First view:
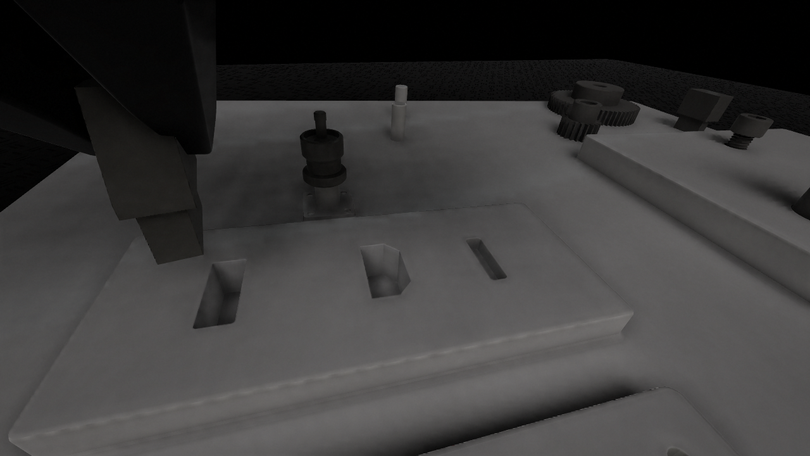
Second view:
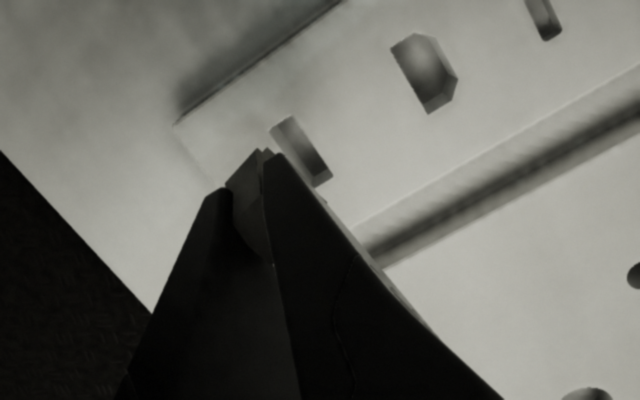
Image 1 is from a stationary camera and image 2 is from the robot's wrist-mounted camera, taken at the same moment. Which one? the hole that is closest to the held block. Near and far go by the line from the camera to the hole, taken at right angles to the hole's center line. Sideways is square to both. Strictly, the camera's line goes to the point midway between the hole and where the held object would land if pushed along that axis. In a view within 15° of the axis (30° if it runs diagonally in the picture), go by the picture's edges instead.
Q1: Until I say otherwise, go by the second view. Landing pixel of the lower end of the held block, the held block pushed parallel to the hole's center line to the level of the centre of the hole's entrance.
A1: (296, 162)
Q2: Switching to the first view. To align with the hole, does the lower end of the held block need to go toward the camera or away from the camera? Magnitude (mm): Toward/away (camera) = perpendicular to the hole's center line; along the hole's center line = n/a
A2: 0 mm
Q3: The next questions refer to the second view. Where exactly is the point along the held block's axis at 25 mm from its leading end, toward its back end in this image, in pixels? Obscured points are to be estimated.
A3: (266, 228)
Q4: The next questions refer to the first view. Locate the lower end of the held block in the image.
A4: (182, 231)
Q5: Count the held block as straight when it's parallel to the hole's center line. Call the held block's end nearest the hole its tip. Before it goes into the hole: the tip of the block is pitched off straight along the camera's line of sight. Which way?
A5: Toward the lens
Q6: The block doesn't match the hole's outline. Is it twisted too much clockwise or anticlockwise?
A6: anticlockwise
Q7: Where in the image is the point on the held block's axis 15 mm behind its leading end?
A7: (152, 153)
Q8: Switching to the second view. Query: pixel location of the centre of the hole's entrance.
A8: (301, 153)
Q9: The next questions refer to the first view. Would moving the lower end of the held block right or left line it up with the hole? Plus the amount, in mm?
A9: right, 3 mm
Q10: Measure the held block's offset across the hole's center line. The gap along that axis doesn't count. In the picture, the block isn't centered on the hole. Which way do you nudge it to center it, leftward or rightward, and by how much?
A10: Rightward, 3 mm
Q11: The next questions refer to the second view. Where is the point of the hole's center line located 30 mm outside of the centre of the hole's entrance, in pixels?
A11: (286, 195)
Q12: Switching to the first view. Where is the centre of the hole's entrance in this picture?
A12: (222, 289)
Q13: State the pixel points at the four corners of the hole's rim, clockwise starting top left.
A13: (212, 262), (246, 258), (234, 322), (192, 328)
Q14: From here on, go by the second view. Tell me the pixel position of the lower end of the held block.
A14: (288, 184)
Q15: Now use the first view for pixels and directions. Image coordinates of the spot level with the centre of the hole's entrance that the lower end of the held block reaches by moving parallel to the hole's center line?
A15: (209, 295)
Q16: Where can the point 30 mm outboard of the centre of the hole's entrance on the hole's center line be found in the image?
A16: (175, 165)
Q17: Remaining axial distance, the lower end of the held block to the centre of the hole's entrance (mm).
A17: 17 mm
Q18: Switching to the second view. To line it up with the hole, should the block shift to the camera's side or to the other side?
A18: the camera's side
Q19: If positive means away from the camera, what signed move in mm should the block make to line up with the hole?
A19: -3 mm
